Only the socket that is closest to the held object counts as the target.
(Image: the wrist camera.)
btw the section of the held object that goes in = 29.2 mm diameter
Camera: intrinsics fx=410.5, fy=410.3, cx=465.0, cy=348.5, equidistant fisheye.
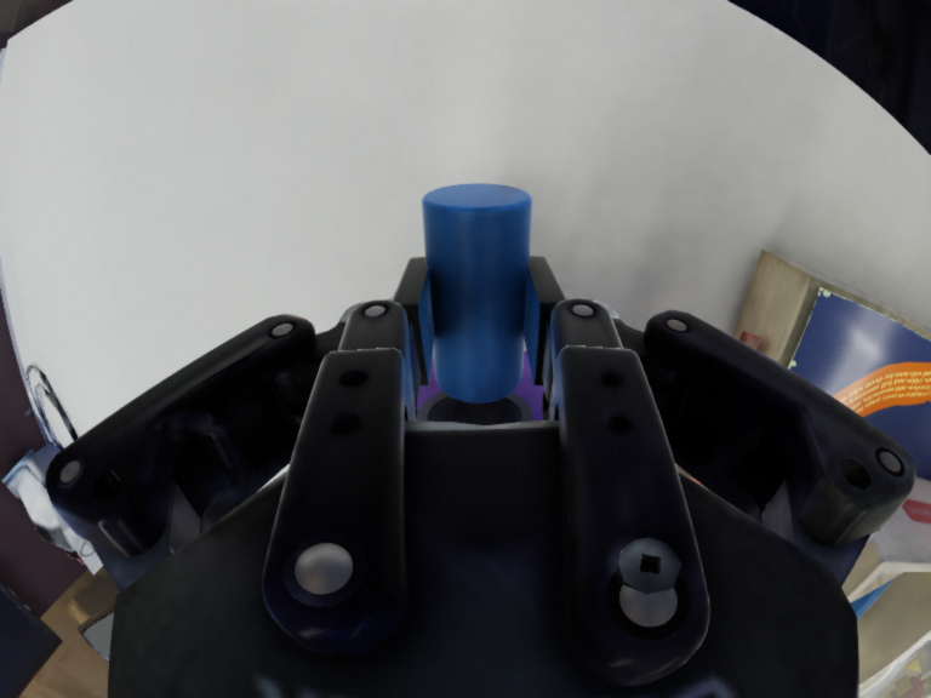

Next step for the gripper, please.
Swing the held object's tail end 12° further from the camera, pivoting on its leading end. Shift the held object 0.002 m to the left and 0.007 m nearer to the camera. Then guide it straight in.
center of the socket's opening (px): (474, 414)
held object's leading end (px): (478, 375)
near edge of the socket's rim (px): (474, 443)
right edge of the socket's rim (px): (521, 413)
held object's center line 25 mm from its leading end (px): (478, 310)
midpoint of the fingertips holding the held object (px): (477, 283)
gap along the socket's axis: 0.011 m
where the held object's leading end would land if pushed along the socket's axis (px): (479, 403)
